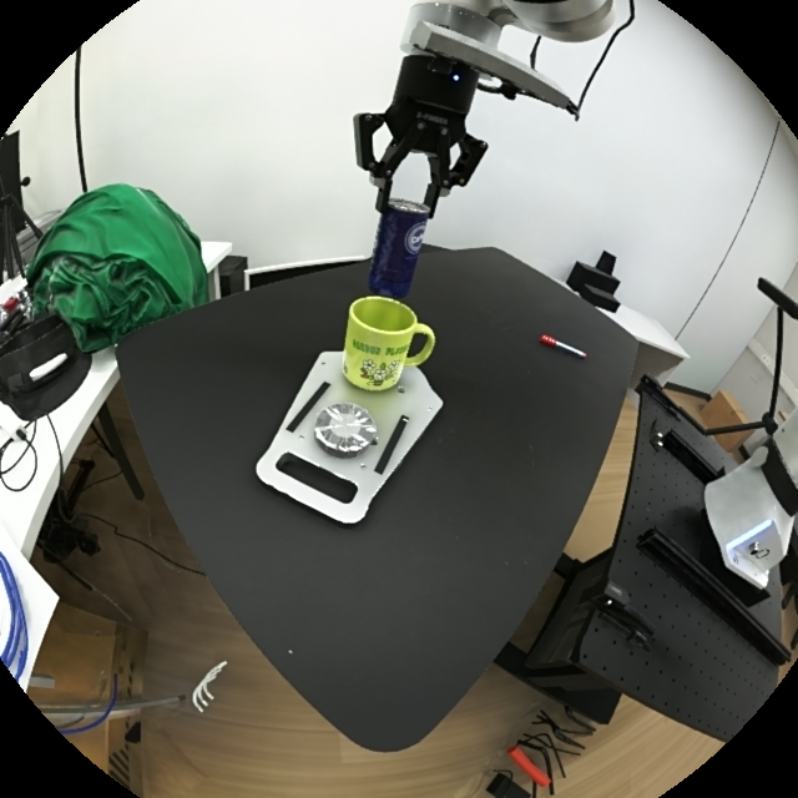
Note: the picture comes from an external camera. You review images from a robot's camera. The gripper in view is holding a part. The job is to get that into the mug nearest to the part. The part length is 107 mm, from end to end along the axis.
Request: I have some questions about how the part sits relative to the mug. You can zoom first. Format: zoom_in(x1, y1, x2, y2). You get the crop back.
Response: zoom_in(290, 170, 470, 350)
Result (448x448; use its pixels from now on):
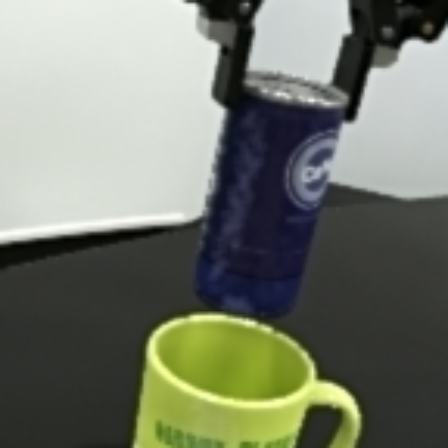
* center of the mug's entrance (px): x=233, y=356
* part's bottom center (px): x=244, y=294
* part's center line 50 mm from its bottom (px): x=264, y=200
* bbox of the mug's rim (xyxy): [155, 317, 309, 400]
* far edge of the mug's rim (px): x=241, y=321
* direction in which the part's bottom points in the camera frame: [-0.20, 0.68, 0.70]
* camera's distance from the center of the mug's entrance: 41.3 cm
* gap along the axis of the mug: 33.4 mm
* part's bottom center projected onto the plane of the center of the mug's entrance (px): x=230, y=352

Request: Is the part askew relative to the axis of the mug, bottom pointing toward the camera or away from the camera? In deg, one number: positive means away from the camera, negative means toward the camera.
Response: 0.5

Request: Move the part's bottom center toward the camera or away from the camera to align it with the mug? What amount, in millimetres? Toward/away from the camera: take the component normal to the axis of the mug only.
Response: Can't tell exactly from this view: probably between 9.0 mm toward and 4.0 mm away. I'd look again from closer, or from another side.
